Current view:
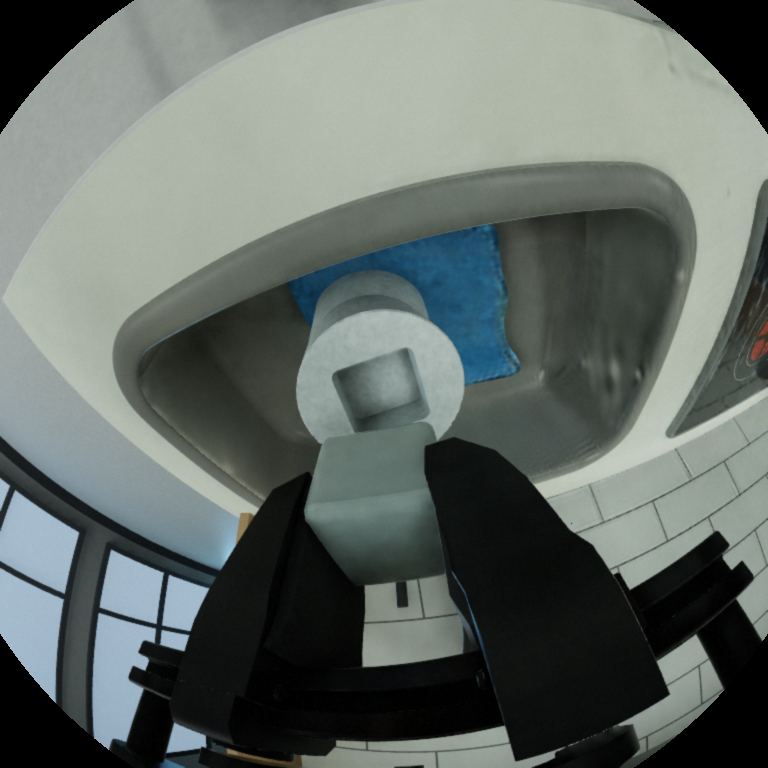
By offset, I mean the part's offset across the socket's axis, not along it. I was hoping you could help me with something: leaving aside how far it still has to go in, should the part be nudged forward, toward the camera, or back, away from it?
forward
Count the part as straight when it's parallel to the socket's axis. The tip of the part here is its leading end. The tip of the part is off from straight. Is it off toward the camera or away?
away
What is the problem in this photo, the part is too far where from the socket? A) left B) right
A
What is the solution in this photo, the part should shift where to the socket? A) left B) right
B
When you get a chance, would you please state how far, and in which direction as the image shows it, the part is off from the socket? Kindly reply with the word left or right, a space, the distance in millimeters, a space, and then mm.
left 4.2 mm
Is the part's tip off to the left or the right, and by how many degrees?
The right, 6°
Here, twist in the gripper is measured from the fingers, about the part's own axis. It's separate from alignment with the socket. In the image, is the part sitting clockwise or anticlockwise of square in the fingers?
clockwise
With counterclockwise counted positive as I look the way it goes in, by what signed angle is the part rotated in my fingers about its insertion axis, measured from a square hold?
-8°
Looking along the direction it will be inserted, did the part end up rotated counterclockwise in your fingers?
No
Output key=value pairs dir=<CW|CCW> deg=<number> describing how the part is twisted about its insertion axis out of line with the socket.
dir=CW deg=6
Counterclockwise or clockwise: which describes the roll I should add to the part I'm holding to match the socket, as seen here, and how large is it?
Counterclockwise, 6°.
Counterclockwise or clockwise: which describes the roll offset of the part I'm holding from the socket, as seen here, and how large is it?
Clockwise, 6°.
